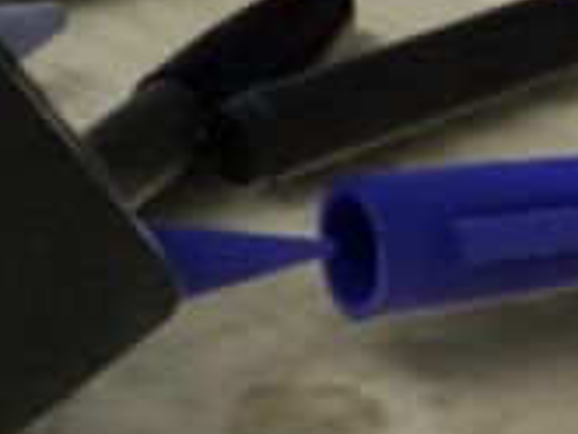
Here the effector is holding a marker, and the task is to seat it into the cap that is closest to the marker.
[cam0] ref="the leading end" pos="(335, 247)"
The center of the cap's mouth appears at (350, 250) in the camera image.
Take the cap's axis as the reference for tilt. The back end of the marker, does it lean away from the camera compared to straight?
Yes
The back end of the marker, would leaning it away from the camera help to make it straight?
No
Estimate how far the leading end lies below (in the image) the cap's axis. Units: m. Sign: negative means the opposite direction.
-0.0004
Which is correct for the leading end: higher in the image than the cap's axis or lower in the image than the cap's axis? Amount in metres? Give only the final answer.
0.0004 m higher
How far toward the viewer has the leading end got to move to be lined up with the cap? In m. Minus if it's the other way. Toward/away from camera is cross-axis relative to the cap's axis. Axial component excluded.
-0.0064
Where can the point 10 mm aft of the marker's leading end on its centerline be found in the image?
(208, 260)
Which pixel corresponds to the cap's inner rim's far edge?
(325, 253)
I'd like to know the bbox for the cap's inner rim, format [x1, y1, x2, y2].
[324, 192, 378, 307]
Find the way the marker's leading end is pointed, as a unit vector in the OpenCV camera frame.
[0.92, -0.14, 0.37]
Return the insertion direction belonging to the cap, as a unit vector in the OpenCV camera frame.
[0.86, -0.17, 0.48]
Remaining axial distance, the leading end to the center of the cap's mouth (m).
0.0045 m
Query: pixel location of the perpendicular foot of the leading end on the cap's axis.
(300, 256)
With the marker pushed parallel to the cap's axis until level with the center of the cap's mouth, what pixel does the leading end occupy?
(387, 240)
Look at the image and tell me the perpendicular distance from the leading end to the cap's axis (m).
0.0064
